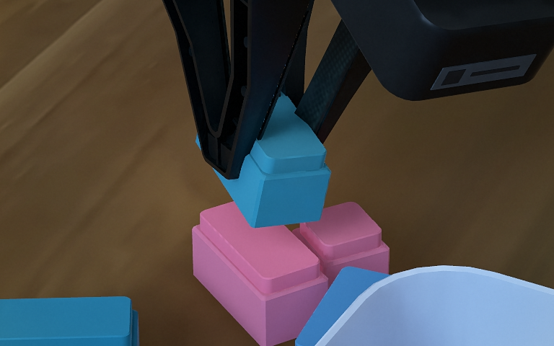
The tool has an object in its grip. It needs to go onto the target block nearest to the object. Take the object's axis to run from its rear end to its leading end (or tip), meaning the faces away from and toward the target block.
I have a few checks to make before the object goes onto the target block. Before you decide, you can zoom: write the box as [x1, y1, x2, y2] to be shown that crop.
[110, 76, 380, 346]
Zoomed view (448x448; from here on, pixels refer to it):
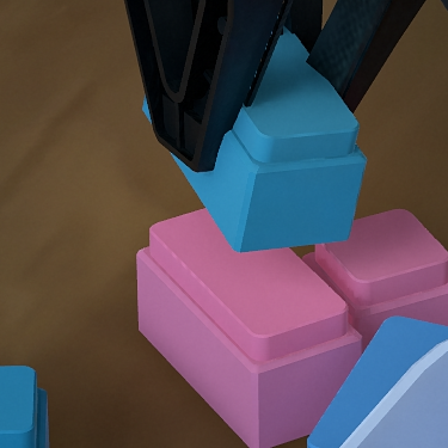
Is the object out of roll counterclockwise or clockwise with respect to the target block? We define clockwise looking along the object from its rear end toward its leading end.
clockwise
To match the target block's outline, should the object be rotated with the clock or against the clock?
against
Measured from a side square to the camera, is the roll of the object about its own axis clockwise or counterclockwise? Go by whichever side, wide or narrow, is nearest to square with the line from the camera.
counterclockwise
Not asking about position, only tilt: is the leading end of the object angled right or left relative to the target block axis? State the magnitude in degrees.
left, 10°
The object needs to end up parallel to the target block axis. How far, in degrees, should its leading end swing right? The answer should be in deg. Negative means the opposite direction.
10
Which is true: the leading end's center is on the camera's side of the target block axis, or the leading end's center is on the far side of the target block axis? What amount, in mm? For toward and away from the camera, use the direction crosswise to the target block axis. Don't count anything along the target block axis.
far side, 6.6 mm
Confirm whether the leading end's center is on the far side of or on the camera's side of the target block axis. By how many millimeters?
far side, 6.6 mm
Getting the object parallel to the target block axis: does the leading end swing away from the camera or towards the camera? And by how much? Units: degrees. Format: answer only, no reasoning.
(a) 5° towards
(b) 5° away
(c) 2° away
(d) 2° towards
d
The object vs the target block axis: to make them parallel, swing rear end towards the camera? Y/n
no
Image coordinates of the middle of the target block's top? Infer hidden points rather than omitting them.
[247, 266]
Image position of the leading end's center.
[243, 173]
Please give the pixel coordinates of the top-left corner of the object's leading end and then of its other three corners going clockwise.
[140, 108], [252, 97], [351, 241], [234, 254]
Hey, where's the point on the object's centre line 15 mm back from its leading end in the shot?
[259, 95]
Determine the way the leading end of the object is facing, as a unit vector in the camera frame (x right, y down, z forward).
[-0.17, 0.81, 0.55]
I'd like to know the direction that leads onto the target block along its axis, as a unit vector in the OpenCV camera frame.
[0.00, 0.85, 0.53]
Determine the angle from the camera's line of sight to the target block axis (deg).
56°
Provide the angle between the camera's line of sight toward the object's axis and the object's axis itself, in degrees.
56°
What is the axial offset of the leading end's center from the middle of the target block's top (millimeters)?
13.3 mm
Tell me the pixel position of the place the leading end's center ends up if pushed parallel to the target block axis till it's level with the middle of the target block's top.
[244, 243]
